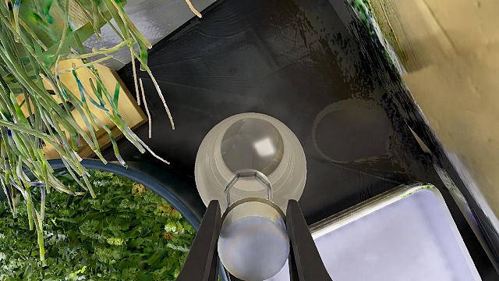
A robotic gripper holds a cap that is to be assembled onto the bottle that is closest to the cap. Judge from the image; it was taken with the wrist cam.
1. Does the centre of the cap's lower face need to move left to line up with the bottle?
Yes
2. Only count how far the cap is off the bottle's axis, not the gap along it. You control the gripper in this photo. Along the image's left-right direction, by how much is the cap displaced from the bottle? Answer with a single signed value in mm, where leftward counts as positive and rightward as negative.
-3.3 mm
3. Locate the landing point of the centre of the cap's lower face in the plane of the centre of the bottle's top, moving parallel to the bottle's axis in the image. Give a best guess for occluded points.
(253, 222)
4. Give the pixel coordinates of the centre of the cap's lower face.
(253, 229)
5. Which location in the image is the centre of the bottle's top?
(248, 200)
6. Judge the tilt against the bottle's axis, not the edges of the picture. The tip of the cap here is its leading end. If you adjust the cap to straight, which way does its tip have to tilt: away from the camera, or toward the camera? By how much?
Away from the camera, 4 degrees
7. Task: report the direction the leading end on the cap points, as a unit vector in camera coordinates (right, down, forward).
[0.02, -0.13, 0.99]
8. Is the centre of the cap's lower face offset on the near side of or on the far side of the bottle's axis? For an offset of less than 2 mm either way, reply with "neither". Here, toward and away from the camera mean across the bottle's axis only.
Far side
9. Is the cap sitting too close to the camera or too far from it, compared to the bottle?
Too far
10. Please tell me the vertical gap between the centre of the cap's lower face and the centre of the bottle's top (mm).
9.0
